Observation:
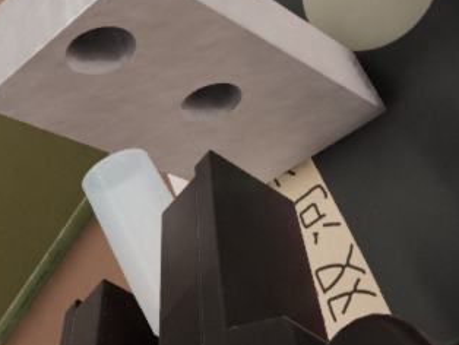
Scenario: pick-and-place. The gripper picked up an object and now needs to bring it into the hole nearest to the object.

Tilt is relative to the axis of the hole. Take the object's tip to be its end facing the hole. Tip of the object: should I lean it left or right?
Right.
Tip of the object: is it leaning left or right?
Left.
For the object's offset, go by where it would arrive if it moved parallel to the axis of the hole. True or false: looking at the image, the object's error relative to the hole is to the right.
False
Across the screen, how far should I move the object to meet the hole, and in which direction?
4 mm to the right
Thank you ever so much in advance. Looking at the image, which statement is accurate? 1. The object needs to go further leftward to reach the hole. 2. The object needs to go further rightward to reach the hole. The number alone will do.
2
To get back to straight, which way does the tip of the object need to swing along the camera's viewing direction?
Away from the camera
